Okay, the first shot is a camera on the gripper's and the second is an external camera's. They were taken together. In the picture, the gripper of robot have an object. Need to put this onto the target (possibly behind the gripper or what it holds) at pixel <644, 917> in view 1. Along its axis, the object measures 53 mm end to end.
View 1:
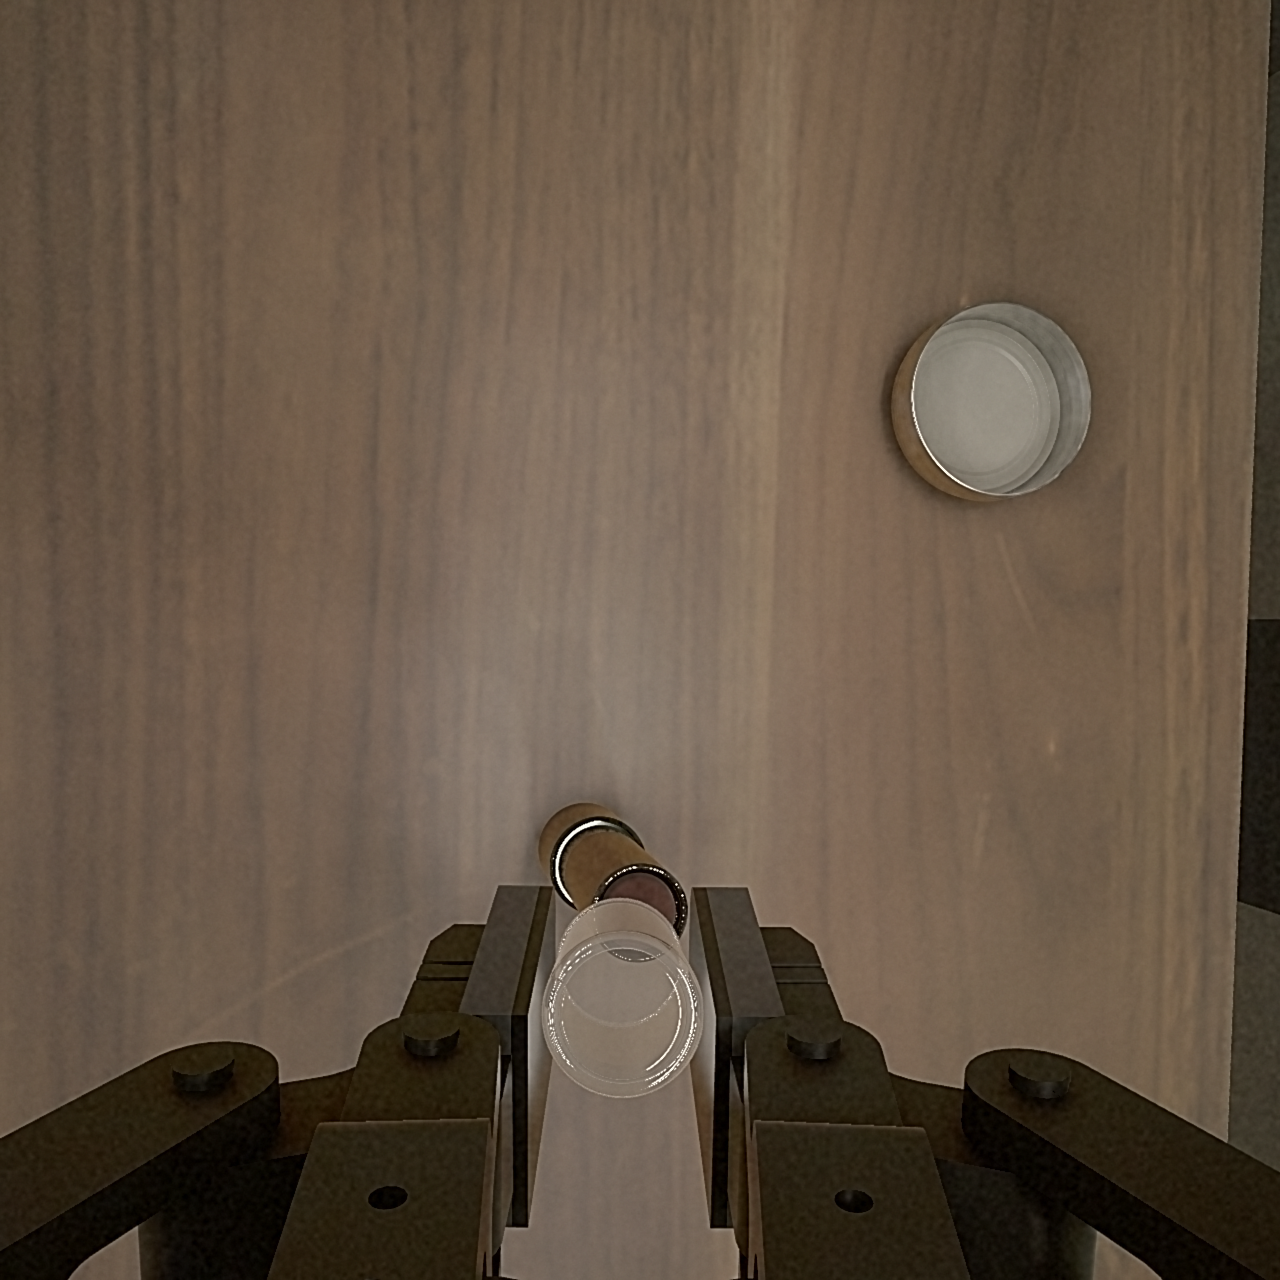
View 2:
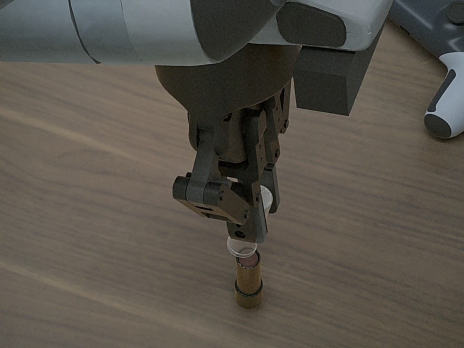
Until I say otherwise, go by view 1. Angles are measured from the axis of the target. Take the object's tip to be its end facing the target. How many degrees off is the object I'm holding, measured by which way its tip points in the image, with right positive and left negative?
10°
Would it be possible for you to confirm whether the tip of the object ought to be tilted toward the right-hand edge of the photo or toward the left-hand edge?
It ought to be tilted toward the left-hand edge.
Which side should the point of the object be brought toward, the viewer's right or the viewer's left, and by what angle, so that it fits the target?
The viewer's left, 10°
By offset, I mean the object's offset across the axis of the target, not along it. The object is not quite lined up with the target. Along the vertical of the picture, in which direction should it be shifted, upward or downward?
Upward
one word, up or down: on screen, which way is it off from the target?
down
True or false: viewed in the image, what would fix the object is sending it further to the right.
True
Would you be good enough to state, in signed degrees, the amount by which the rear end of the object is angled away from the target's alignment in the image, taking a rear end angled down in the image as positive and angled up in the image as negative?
-9°
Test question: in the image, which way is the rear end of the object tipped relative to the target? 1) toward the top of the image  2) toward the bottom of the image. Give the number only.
1
